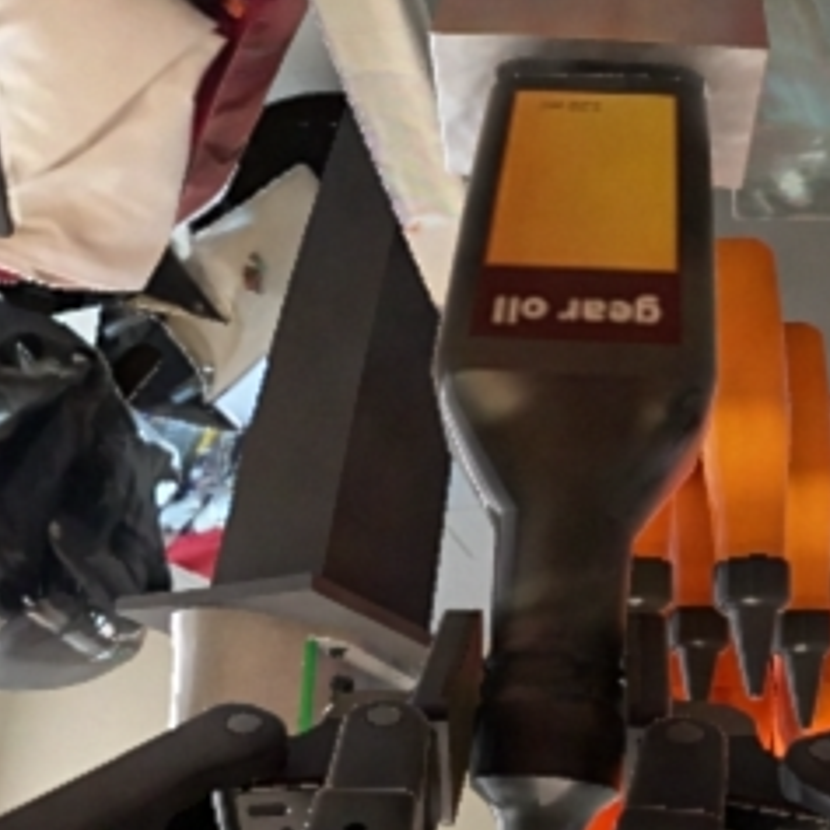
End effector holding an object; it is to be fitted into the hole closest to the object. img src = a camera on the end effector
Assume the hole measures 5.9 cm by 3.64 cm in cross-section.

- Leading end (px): (597, 120)
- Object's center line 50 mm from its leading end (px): (586, 254)
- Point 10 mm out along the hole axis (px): (595, 137)
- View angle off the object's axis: 38.8°
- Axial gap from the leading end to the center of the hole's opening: 3.5 mm
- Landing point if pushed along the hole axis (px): (598, 112)
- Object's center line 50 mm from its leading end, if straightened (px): (588, 260)
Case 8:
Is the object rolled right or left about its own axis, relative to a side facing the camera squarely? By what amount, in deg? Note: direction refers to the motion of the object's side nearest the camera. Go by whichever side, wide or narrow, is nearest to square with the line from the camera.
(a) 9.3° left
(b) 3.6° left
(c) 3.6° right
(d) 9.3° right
b
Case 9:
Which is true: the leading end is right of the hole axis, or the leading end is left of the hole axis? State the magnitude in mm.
Right, 0.2 mm
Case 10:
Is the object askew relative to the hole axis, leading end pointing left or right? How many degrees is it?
Right, 0.5°
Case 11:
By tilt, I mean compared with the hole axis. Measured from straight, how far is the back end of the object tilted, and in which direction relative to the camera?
2.4°, toward the camera
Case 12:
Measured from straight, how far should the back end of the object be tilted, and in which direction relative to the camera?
2.4°, away from the camera
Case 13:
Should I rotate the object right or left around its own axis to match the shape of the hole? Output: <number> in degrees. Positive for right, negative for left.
+1.7
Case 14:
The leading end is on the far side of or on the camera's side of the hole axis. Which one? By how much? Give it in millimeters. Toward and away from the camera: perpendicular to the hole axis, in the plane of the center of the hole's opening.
Camera's side, 0.2 mm
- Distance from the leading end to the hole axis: 0.3 mm
